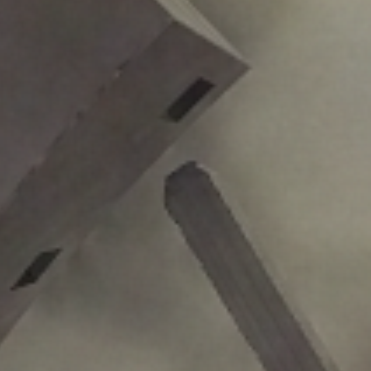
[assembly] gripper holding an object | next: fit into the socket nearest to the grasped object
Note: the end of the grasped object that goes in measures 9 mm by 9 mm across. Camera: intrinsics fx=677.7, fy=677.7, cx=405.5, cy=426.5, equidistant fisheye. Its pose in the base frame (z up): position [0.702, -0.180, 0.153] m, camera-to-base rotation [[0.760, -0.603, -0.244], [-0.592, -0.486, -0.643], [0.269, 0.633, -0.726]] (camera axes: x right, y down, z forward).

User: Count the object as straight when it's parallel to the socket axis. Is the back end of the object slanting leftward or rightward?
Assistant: It slants leftward.
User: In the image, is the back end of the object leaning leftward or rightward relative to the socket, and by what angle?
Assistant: Leftward, 10.8°
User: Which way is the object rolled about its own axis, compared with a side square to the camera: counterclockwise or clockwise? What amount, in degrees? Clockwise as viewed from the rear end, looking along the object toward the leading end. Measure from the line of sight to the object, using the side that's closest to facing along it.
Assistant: Can't tell exactly from this view: somewhere between 0.0° and 31.0° counterclockwise. I'd look again from closer, or from another side.
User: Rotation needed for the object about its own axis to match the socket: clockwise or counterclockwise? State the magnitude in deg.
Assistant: Unclear from this view: probably between 15.0° clockwise and 16.0° counterclockwise. A closer look or another angle would help.
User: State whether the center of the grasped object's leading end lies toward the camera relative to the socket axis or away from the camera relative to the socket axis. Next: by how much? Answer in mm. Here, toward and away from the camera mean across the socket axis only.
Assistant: away, 2.0 mm
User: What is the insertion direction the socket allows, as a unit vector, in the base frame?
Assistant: [0.00, 0.90, -0.44]
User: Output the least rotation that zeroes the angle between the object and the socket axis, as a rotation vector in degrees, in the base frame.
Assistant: [3, 5, 9]
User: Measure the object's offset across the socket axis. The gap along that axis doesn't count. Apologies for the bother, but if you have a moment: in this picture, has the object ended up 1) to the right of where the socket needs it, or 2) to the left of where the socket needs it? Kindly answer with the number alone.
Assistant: 2
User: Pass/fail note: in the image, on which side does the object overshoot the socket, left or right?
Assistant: Left
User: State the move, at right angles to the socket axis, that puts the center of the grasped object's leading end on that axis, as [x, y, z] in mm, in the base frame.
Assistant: [8.8, 0.1, 0.2]
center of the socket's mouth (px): [187, 101]
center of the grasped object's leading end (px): [181, 169]
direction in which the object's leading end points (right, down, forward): [-0.50, -0.83, -0.25]
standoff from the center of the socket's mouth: 8.0 mm
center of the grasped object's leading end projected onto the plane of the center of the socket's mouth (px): [152, 137]
